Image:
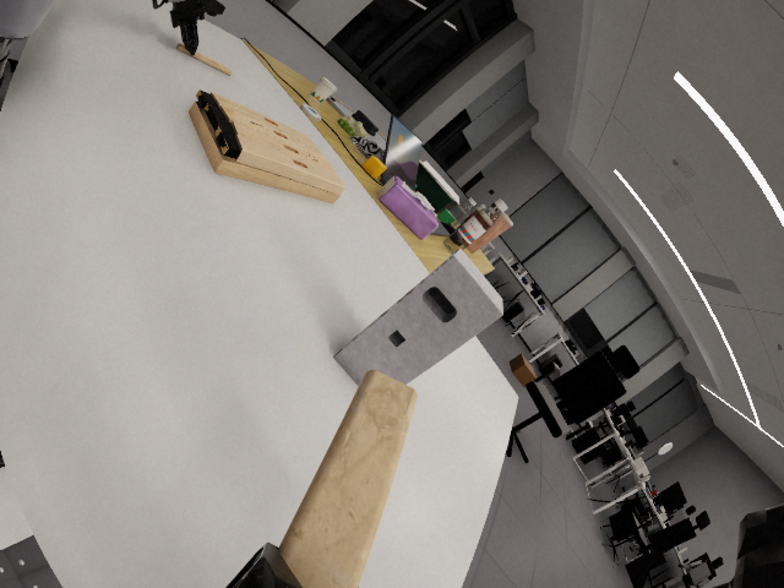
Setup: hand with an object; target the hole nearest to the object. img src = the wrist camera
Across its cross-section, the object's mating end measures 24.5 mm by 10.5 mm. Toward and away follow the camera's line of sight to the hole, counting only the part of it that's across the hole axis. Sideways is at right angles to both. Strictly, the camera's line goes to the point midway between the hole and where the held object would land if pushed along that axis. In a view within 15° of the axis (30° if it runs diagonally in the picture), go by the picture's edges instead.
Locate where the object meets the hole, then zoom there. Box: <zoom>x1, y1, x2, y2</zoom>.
<zoom>180, 230, 530, 580</zoom>
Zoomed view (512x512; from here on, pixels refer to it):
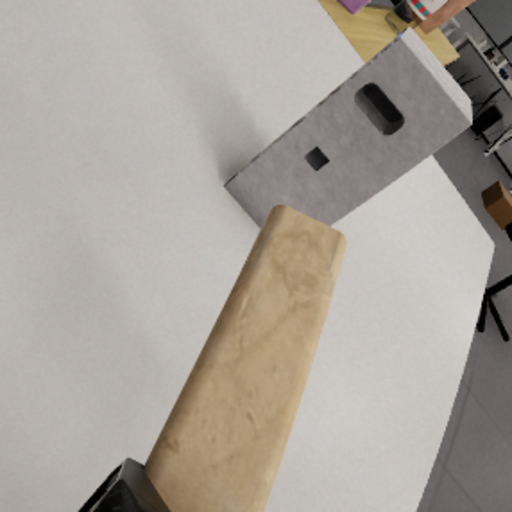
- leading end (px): [307, 228]
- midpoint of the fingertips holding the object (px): [187, 499]
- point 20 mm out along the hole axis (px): [372, 120]
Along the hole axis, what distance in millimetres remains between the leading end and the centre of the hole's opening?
Unclear at this size: about 119 to 146 mm. A closer look would help.
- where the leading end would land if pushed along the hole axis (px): [378, 108]
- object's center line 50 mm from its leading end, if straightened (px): [240, 337]
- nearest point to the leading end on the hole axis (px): [308, 229]
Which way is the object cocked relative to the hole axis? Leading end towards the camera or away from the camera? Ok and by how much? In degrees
towards, 10°
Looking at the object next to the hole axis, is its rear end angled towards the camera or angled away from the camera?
away
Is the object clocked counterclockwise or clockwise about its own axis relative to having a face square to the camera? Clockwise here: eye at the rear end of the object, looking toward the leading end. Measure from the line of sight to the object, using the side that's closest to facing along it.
clockwise
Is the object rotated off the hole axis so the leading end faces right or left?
left
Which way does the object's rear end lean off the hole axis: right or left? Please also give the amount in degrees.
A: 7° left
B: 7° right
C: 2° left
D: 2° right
B
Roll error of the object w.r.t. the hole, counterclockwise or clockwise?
counterclockwise
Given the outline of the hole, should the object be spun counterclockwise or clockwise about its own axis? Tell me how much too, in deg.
clockwise, 21°
